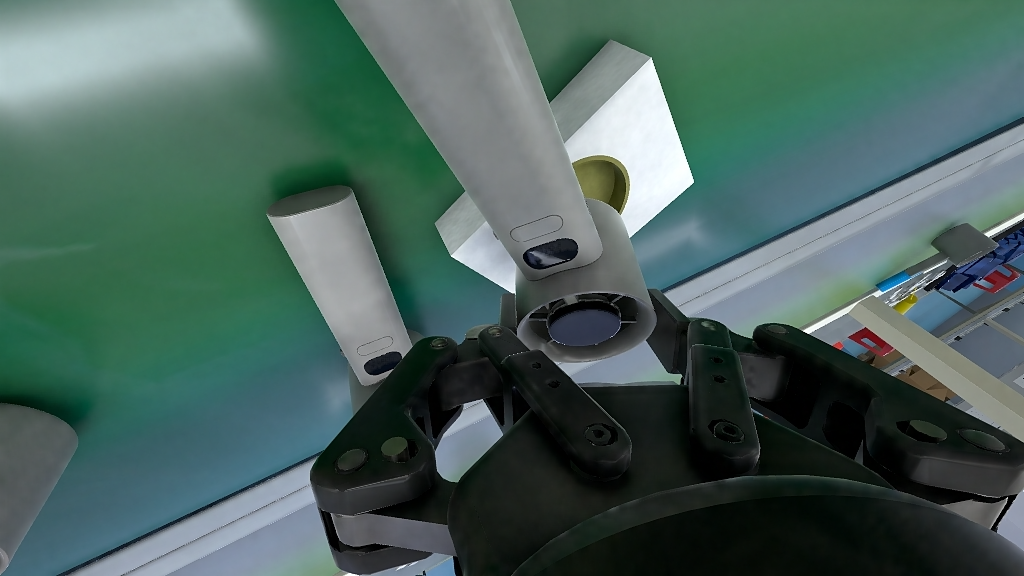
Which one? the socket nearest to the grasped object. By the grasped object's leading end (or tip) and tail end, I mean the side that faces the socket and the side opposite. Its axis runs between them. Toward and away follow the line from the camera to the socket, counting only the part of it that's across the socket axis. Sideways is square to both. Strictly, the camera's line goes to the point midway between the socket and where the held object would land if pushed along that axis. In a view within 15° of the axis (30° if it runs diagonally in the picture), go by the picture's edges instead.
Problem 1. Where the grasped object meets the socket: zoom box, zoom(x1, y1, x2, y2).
zoom(390, 40, 740, 390)
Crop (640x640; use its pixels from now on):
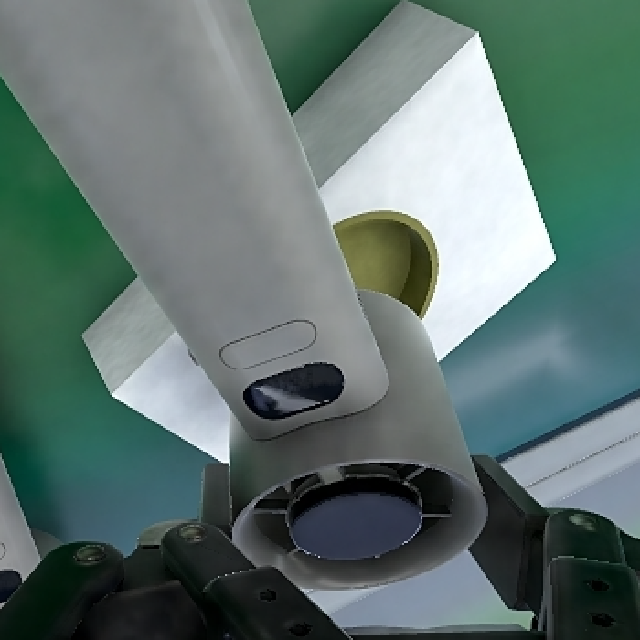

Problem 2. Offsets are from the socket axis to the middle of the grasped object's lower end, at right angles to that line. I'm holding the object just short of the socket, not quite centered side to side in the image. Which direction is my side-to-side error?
Leftward.

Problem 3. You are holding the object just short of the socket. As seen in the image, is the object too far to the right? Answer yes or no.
No

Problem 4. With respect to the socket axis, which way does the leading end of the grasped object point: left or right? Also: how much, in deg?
right, 21 degrees

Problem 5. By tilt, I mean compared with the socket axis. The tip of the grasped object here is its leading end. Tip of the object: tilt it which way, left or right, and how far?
21° to the left
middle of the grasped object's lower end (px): (327, 365)
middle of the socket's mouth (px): (347, 313)
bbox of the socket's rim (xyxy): [258, 219, 431, 391]
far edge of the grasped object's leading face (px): (370, 417)
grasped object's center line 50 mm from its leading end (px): (354, 520)
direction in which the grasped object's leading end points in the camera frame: [-0.03, -0.79, 0.61]
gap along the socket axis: 14.8 mm
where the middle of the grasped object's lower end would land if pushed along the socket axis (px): (302, 335)
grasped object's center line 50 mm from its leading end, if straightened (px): (437, 494)
